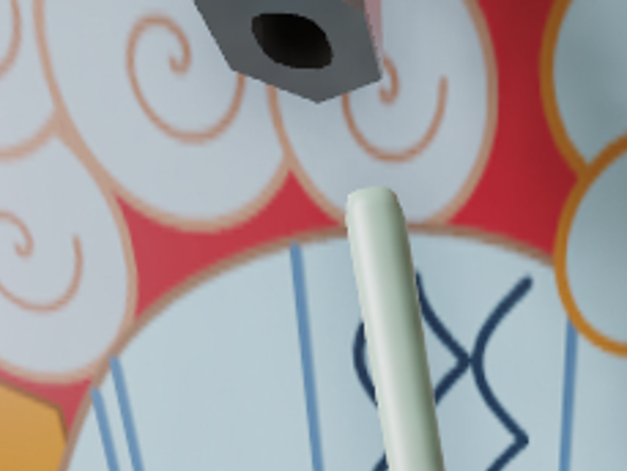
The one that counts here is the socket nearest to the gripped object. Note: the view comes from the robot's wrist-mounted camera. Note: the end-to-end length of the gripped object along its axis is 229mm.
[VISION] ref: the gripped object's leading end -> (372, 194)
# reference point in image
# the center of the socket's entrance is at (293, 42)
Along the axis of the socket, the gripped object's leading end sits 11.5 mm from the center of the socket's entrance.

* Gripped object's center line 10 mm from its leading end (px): (390, 304)
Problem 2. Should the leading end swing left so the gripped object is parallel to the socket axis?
No
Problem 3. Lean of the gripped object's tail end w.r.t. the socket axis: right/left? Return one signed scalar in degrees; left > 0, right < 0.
-9
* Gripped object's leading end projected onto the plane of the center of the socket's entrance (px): (368, 51)
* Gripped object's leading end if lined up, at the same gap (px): (300, 188)
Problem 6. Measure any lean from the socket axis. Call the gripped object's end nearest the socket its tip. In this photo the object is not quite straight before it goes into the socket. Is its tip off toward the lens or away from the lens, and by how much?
Away from the lens, 7°
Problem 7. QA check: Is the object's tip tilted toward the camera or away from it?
The tip is tilted 7° away from the camera.
